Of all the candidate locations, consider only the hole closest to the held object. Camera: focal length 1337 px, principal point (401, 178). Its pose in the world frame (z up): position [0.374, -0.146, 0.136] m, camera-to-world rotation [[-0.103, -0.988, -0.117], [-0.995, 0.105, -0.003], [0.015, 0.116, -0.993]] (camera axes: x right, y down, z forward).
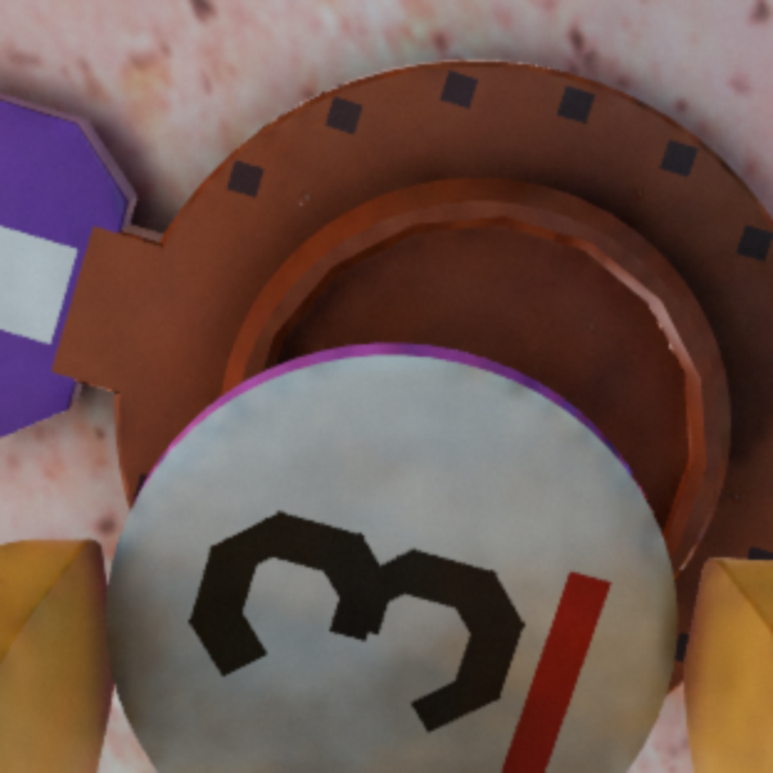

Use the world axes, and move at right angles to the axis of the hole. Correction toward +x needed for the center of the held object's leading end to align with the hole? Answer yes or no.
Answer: Yes
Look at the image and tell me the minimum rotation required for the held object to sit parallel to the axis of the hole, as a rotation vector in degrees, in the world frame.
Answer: [2, 3, 0]
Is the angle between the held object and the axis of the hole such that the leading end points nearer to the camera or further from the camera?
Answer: Nearer
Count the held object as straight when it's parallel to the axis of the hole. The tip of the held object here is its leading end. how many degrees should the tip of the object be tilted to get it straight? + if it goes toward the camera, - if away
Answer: -3.4°
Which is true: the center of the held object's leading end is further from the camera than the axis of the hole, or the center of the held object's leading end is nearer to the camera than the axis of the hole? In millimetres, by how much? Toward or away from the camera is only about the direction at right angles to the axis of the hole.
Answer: Further, 1.3 mm
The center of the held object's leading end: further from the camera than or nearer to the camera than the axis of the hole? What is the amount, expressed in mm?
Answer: Further, 1.3 mm
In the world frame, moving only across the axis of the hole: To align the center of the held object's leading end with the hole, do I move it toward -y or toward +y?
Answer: -y
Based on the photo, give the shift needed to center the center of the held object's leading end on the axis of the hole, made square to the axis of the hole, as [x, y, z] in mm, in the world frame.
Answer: [1.5, -8.7, 0.0]
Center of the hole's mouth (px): (478, 442)
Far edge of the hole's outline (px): (503, 655)
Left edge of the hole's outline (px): (254, 470)
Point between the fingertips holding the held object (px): (391, 608)
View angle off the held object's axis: 28.0°
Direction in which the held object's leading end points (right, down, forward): [0.01, -0.18, 0.98]
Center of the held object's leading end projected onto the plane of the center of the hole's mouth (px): (389, 467)
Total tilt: 3.7°
